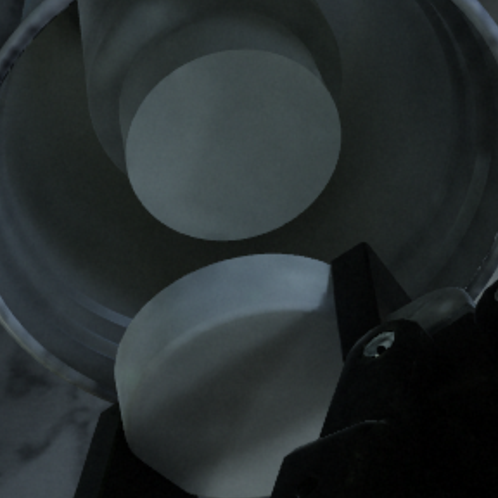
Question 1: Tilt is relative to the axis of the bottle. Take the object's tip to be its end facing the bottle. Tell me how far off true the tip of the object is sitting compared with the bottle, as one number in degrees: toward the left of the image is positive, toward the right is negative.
2°
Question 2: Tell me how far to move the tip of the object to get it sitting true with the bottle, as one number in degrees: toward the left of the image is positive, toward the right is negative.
-2°
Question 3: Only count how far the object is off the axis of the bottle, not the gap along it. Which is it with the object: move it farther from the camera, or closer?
Move it closer to the camera, 21.4 mm.
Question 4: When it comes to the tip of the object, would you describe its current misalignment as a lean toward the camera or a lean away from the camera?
Toward
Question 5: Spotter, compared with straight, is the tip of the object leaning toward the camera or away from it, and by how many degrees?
Toward the camera, 4°
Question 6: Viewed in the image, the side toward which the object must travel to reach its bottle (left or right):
Right
